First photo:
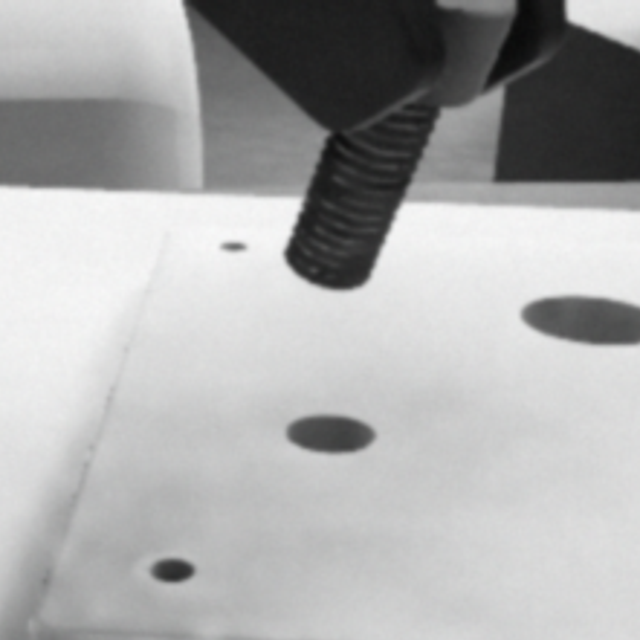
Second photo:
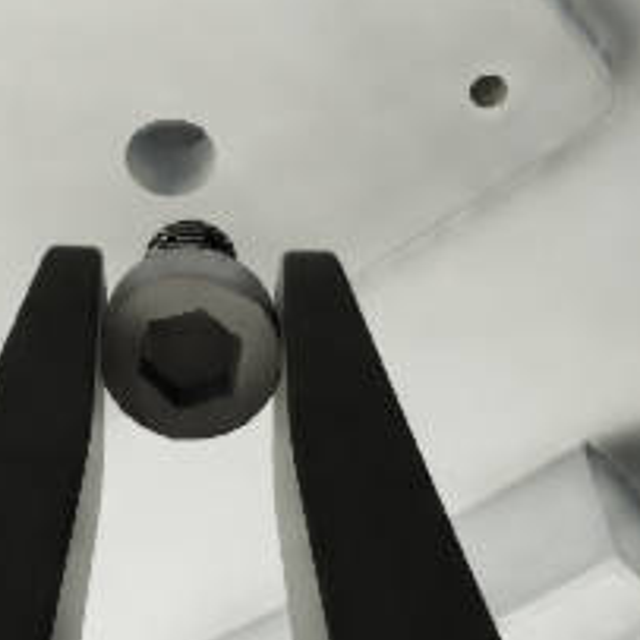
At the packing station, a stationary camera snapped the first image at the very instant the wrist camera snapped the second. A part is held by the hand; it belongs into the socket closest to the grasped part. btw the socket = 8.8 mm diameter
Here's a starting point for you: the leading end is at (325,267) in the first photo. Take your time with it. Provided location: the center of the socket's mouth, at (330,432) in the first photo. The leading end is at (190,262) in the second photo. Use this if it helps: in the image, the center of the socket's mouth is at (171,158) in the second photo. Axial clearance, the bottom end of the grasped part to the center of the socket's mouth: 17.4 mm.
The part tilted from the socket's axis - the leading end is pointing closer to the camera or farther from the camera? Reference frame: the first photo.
farther

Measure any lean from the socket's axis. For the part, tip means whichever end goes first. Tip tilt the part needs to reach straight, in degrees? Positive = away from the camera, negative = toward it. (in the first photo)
-14°

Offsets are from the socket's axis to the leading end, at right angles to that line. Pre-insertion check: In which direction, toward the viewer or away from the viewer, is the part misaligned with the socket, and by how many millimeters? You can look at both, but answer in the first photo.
Toward the viewer, 1.5 mm

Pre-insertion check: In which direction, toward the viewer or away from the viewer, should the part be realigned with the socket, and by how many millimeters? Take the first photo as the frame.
Away from the viewer, 1.5 mm

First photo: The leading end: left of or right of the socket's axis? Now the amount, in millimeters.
left, 1.5 mm

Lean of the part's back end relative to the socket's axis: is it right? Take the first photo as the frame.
yes

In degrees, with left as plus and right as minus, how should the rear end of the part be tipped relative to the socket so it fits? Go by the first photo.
+16°
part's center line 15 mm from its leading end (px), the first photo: (384,122)
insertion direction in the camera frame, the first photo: [-0.02, 0.86, 0.50]
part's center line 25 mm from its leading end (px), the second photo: (190,346)
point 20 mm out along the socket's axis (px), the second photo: (166,276)
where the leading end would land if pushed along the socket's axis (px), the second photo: (192,161)
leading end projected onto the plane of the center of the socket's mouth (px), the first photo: (314,438)
